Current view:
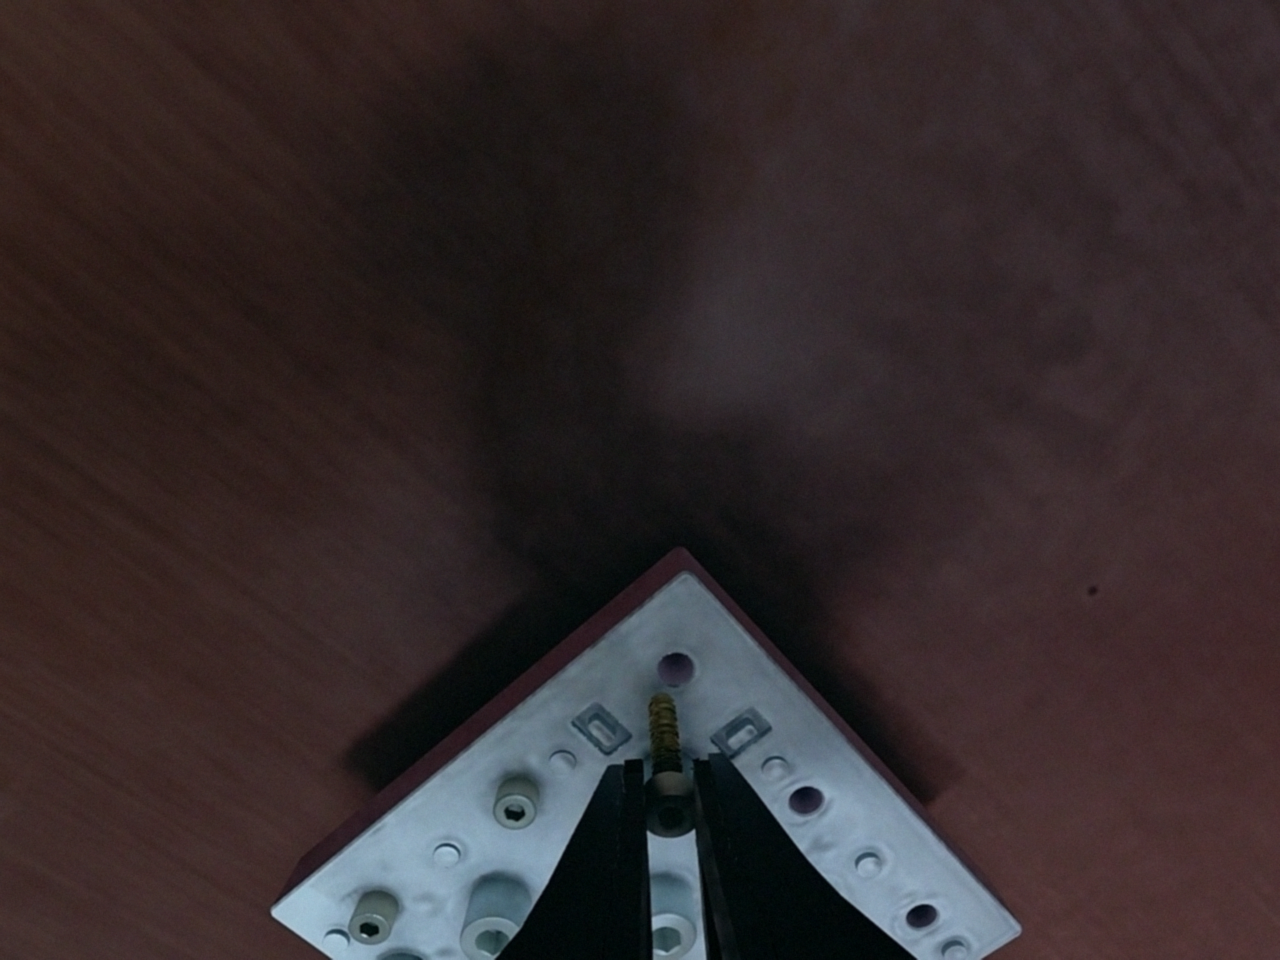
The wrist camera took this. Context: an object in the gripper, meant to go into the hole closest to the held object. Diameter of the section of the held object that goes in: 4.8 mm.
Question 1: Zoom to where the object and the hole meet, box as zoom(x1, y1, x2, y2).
zoom(540, 600, 810, 870)
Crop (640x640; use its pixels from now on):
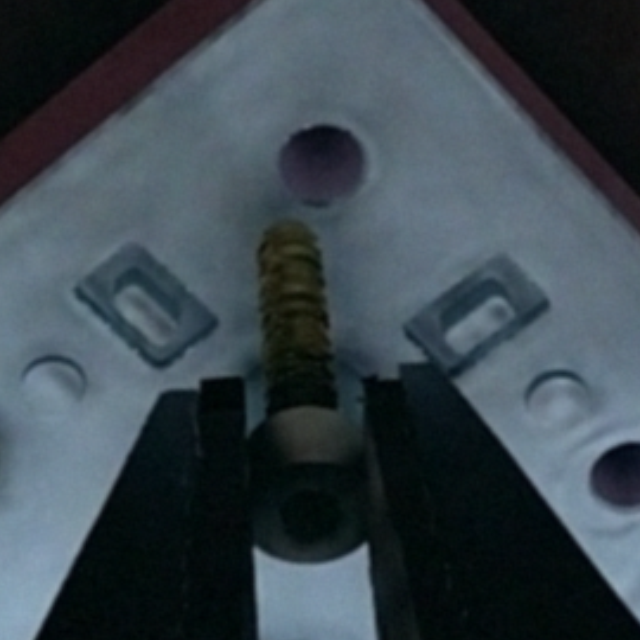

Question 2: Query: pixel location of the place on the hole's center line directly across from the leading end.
(324, 180)

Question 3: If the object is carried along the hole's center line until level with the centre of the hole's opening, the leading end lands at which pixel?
(285, 222)

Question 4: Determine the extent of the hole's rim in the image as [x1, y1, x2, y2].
[278, 127, 364, 203]

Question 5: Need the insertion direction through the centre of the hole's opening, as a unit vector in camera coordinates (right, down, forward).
[-0.03, -0.27, 0.96]

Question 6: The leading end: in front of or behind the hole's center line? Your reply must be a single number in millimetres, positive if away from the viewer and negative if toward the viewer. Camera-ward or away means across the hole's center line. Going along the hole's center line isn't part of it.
4

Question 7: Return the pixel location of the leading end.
(287, 237)

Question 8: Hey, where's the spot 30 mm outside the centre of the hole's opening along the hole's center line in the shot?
(370, 468)

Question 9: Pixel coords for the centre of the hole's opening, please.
(321, 165)

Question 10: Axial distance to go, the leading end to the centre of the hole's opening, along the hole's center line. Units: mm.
2 mm

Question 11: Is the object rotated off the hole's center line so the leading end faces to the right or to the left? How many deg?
Right, 1 degree

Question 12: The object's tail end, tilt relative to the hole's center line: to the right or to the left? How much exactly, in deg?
Left, 1 degree

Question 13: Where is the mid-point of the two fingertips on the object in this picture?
(307, 462)

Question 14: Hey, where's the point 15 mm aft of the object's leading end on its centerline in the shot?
(300, 391)

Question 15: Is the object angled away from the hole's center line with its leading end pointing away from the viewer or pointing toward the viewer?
Toward

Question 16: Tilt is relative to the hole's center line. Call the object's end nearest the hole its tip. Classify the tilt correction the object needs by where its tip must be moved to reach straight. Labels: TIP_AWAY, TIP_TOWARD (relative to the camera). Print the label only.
TIP_AWAY

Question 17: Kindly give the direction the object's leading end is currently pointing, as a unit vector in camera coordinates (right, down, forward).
[-0.02, -0.33, 0.94]
